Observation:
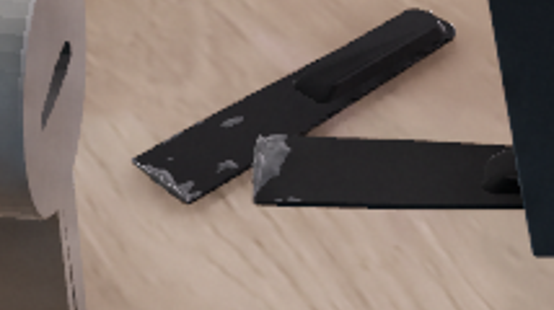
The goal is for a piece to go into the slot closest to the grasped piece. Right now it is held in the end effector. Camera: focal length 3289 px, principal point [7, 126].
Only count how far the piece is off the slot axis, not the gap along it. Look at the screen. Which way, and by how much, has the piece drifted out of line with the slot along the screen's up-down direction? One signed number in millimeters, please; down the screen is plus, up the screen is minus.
+9.8 mm
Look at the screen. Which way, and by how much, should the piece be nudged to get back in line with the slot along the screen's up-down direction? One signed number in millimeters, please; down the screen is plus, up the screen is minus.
-9.8 mm
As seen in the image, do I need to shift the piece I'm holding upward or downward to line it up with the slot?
upward
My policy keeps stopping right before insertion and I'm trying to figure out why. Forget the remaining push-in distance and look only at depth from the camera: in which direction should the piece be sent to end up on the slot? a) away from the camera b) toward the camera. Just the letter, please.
b
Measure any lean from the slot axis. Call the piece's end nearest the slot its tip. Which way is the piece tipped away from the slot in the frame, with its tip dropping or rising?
dropping
